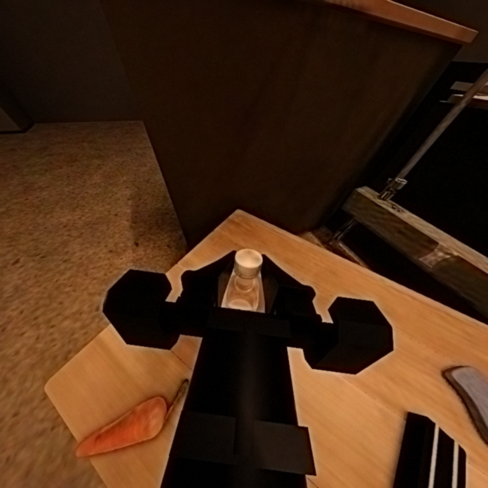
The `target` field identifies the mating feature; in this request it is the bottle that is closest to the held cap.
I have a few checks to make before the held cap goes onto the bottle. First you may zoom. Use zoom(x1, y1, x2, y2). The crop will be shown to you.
zoom(200, 230, 300, 330)
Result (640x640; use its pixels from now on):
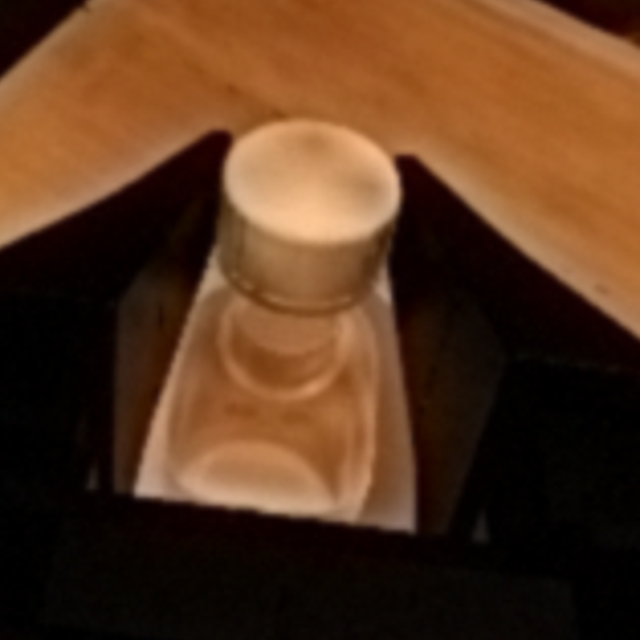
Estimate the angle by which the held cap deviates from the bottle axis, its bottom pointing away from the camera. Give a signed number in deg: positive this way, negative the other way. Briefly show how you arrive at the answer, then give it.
Bottom at (300, 250)
10 mm back along its center line: (306, 212)
If it were straight, that would be at (304, 222)
The difference has a component of 11.8 px away from the camera
At about 4.77 px/mm, that's 11.8 / 4.77 = 2.5 mm
Its rear end leans asin(2.5 / 10) = 14° that way, so its bottom points towards the camera
=> -14
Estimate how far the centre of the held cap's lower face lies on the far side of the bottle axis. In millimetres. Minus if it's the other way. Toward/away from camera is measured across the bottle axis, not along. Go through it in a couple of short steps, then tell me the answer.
Bottom at (300, 250), bottle at (289, 299)
Gap along the axis ≈ 29.7 mm
Pushed straight on, it lands at (287, 319)
Its miss has a component of 19.8 px towards the camera
Scale that way ≈ 4.32 px/mm
Offset = 19.8 / 4.32 = 4.6 mm
=> -4.6
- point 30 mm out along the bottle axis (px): (301, 228)
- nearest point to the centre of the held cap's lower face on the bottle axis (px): (301, 228)
